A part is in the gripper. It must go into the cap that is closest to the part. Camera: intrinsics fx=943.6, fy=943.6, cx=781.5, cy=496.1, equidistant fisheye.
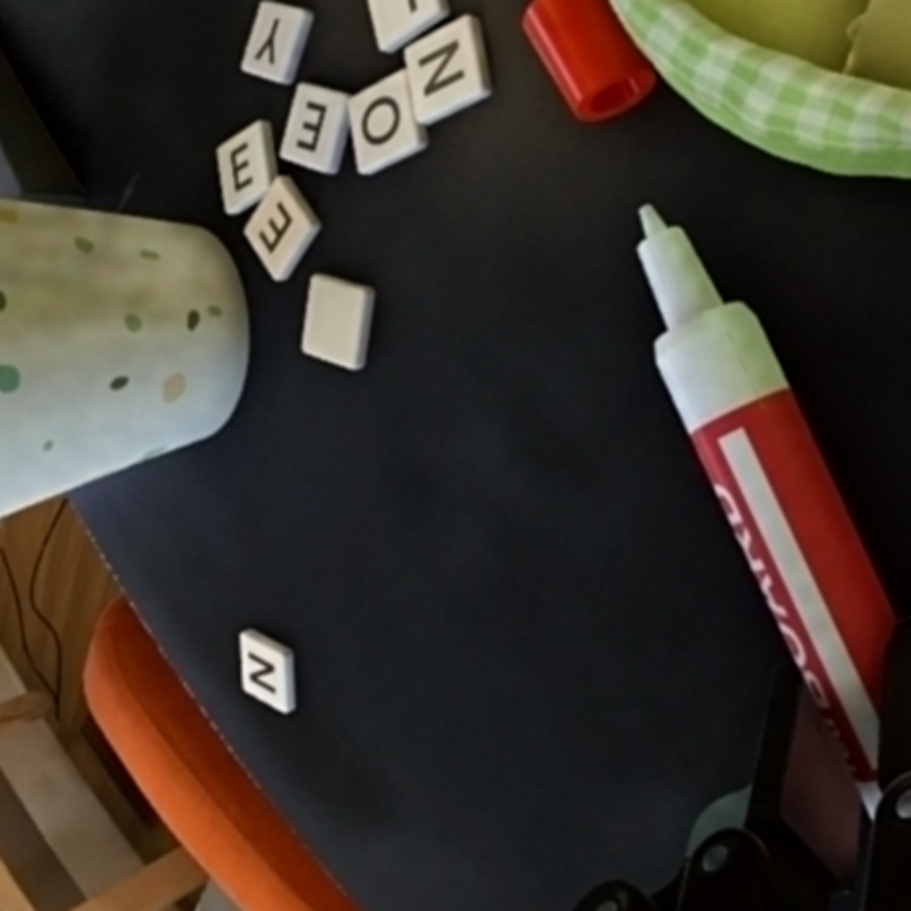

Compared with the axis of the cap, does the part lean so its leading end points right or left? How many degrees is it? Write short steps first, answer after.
Leading end at (644, 207)
50 mm back along its center line: (770, 477)
If it were straight, that would be at (781, 472)
The difference has a component of 12.2 px left
At about 6.15 px/mm, that's 12.2 / 6.15 = 2.0 mm
Its back end leans asin(2.0 / 50) = 2° that way, so its leading end points right
So: 2° right

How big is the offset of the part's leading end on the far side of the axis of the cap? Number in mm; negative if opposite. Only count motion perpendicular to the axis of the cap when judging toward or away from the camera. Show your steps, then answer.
Leading end at (644, 207), cap at (616, 95)
Gap along the axis ≈ 24.2 mm
Pushed straight in, it lands at (585, 92)
Its miss has a component of 17.0 px to the near side
Scale that way ≈ 2.28 px/mm
Offset = 17.0 / 2.28 = 7.5 mm
So: -7.5

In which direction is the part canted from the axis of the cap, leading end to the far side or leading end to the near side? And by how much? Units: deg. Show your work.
If it were straight, the part would be seen about 73° from end-on
It's seen about 72° from end-on
Its back end leans 73 - 72 = 1° to the near side, so its leading end points to the far side
So: 1° to the far side
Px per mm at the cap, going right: 5.5
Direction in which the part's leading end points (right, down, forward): [-0.42, -0.91, -0.03]
